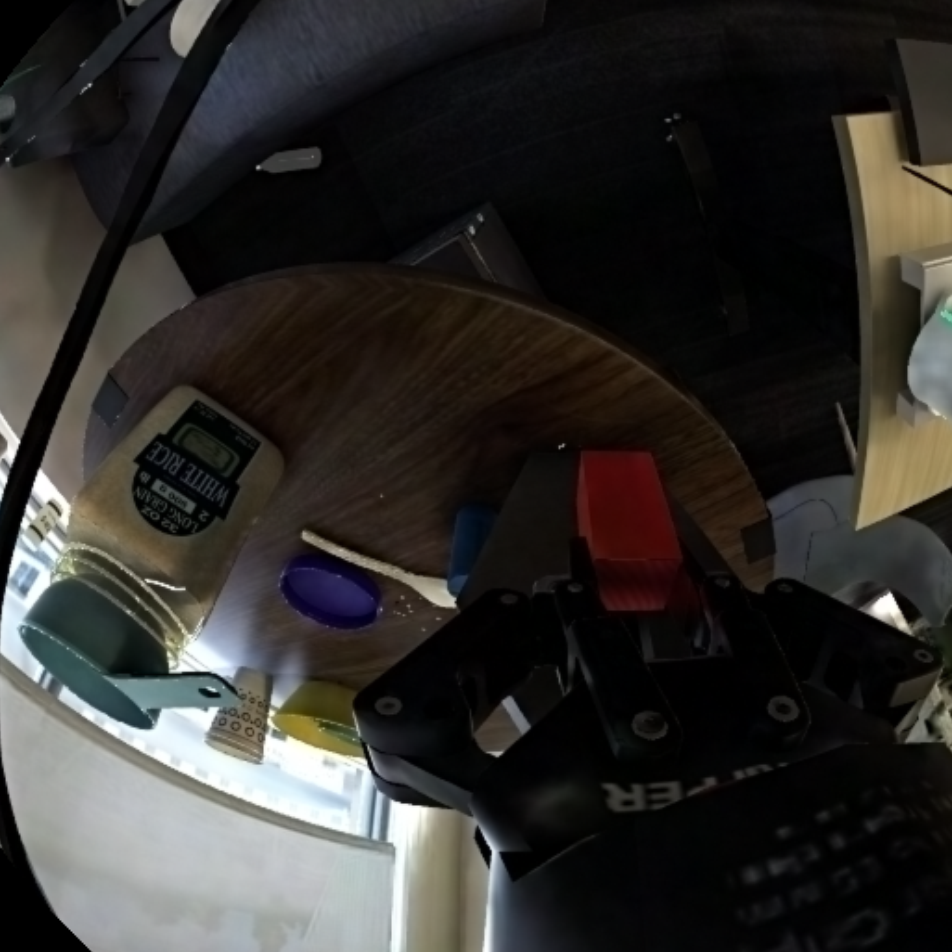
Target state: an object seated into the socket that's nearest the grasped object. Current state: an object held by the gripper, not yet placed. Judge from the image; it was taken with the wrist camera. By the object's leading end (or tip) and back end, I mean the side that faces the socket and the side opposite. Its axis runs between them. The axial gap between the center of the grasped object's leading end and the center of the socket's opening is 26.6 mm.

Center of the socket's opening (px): [608, 599]
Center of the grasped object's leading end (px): [616, 551]
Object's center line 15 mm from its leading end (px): [621, 525]
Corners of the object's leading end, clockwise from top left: [576, 501], [639, 502], [664, 610], [585, 612]
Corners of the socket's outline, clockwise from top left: [568, 547], [632, 545], [654, 657], [577, 662]
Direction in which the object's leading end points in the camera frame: [-0.02, 0.79, 0.61]
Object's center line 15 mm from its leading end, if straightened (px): [620, 525]
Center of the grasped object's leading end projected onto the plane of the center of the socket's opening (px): [609, 589]
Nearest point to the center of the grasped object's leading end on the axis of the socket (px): [615, 561]

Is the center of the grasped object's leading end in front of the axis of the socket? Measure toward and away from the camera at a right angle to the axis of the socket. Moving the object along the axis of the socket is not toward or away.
No

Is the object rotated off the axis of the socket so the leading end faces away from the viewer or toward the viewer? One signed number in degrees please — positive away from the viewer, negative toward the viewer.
-2

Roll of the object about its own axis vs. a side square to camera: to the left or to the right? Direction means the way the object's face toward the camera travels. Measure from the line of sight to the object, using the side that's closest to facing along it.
Right
